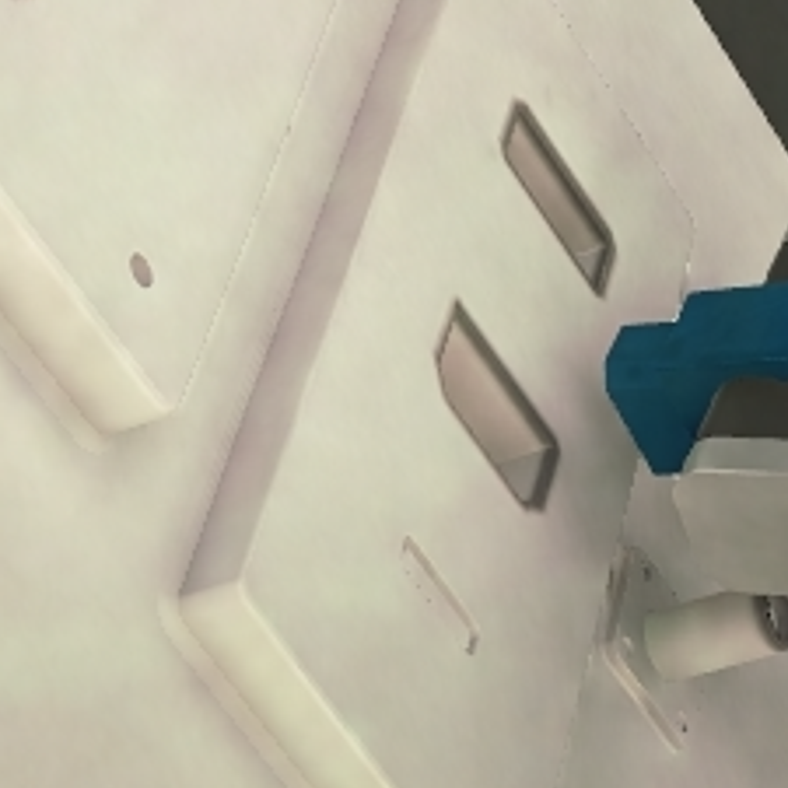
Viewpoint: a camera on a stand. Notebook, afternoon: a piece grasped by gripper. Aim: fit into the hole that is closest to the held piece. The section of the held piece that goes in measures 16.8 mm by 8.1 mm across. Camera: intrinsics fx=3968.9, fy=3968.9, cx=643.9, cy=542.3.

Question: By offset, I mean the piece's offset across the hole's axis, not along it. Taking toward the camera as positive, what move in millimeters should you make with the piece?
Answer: 11.0 mm
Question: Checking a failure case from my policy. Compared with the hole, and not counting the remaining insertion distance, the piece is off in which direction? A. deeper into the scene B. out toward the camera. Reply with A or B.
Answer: A
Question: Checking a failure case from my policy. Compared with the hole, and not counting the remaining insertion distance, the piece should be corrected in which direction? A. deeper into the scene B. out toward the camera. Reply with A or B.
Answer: B
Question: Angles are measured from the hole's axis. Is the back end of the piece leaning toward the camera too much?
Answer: Yes
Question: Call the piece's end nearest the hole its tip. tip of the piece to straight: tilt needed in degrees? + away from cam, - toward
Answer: -6°
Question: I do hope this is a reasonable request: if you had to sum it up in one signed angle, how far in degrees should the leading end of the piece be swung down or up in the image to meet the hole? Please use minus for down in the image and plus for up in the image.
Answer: -11°
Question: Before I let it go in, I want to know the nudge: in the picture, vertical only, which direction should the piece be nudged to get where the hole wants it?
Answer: Up
